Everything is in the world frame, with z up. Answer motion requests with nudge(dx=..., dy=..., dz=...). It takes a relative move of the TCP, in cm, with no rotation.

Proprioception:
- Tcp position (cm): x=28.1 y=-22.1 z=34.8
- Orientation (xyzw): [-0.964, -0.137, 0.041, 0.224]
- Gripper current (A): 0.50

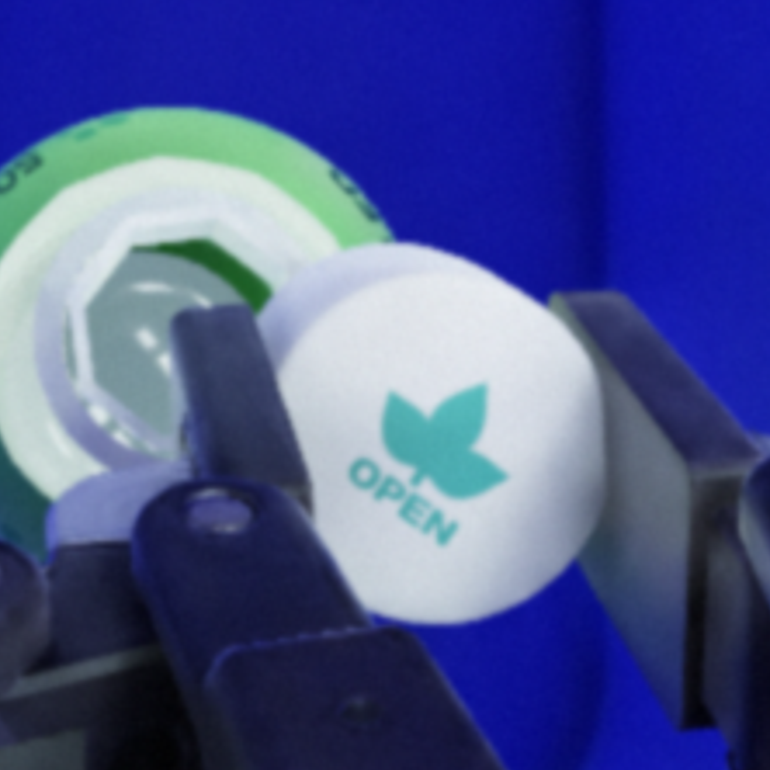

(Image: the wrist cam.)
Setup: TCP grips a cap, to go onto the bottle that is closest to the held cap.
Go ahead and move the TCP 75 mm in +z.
nudge(dx=0.0, dy=0.0, dz=7.5)

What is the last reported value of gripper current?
0.50 A
